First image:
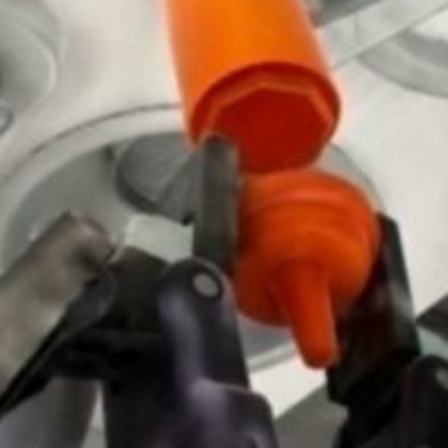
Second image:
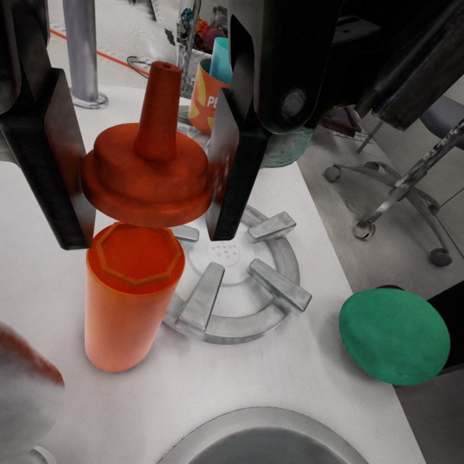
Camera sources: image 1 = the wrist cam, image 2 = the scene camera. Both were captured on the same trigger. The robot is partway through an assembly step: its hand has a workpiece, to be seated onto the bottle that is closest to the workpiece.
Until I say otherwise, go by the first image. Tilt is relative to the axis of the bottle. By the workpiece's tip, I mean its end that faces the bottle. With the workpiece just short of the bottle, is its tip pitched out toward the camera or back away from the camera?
Back away from the camera
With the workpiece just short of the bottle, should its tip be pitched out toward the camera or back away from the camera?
Out toward the camera
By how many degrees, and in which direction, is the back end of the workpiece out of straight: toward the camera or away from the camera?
5.0°, toward the camera
